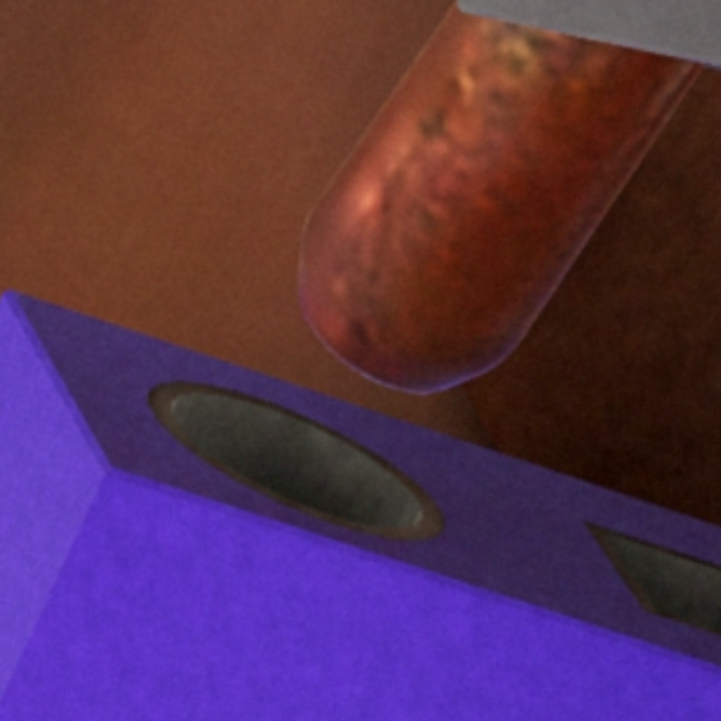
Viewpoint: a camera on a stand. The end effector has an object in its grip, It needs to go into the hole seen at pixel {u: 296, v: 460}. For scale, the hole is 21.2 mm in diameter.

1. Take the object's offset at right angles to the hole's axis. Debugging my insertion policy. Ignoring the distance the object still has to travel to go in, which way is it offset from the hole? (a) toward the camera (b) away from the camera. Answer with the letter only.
a
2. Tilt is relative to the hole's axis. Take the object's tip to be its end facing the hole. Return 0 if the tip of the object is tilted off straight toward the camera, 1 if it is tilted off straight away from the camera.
1
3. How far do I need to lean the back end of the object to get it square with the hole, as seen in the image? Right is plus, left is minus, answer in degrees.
-8.9°
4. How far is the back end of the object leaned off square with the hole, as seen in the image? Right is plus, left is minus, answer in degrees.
8.9°
